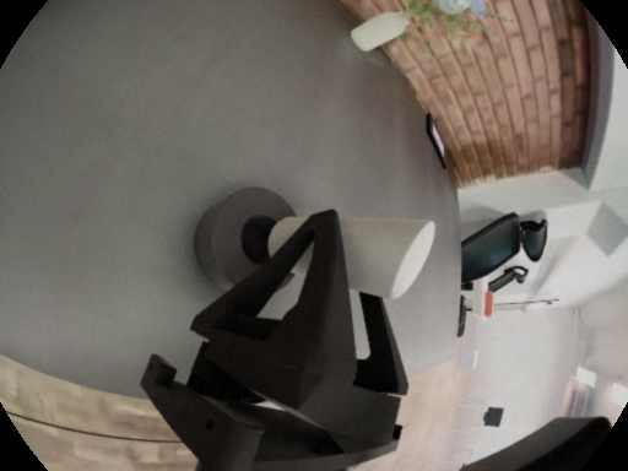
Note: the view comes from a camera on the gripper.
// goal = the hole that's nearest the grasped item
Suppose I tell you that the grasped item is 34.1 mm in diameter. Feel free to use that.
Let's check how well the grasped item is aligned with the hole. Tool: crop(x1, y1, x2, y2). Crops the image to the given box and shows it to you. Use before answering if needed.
crop(180, 130, 440, 390)
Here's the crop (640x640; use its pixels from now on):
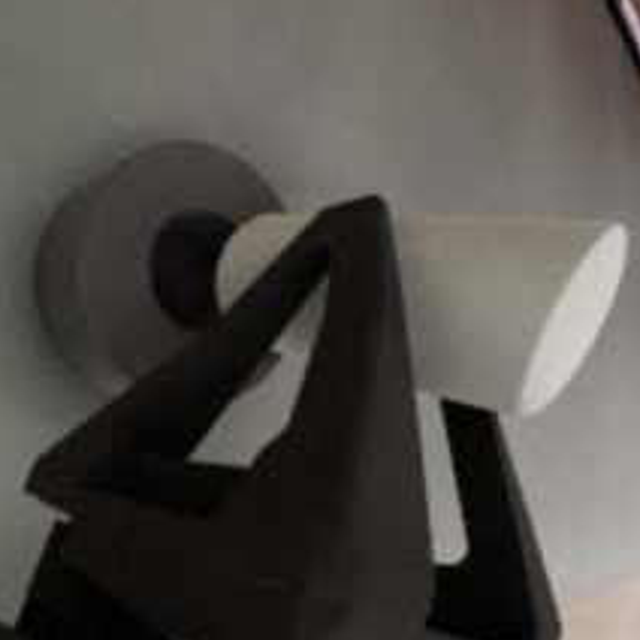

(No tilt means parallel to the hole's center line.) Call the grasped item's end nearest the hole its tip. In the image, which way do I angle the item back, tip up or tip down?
Tip down
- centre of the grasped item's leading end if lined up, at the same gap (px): [248, 262]

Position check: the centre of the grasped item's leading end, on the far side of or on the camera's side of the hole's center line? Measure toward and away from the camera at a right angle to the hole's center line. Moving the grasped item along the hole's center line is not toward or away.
far side
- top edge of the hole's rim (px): [195, 208]
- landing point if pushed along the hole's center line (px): [224, 286]
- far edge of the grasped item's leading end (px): [319, 272]
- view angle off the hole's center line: 34°
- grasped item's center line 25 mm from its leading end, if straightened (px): [339, 270]
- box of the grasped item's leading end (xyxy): [213, 214, 319, 345]

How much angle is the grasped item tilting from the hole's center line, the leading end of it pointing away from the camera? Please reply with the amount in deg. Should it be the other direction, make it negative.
+4
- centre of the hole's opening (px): [204, 270]
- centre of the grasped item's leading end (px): [269, 280]
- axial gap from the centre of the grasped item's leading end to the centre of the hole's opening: 20.2 mm
